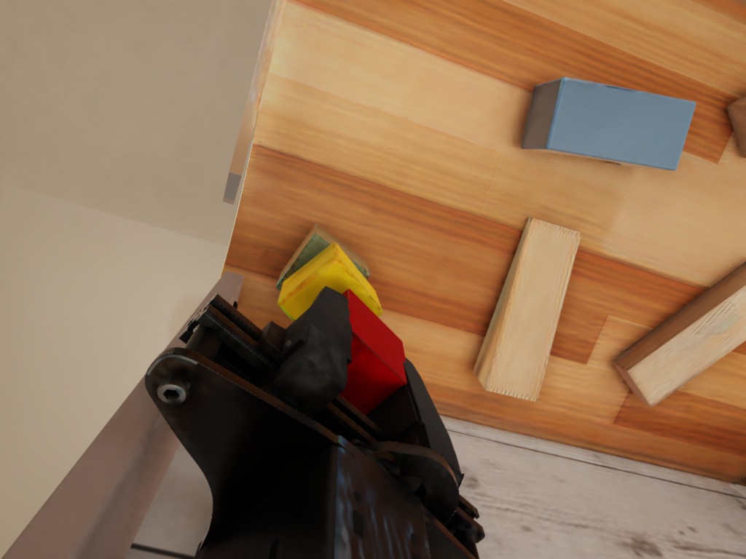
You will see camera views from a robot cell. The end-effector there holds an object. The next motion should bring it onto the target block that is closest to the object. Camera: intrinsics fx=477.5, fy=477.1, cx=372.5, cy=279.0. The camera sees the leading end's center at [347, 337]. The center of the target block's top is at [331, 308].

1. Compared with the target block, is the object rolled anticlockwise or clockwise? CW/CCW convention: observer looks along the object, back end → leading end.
Anticlockwise
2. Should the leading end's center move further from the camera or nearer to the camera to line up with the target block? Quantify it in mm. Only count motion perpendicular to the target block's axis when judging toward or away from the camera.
9.3 mm nearer
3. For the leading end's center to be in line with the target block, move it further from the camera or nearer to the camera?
Nearer
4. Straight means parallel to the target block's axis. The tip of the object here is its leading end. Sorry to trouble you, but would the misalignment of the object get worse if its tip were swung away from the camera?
No
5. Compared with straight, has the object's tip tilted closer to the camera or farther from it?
Closer to the camera.
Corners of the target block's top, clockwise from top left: [275, 303], [337, 255], [385, 313], [324, 359]
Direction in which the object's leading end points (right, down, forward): [-0.03, -0.38, 0.92]
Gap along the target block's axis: 7.5 mm
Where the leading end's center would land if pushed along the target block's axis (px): [346, 330]
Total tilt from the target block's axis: 8°
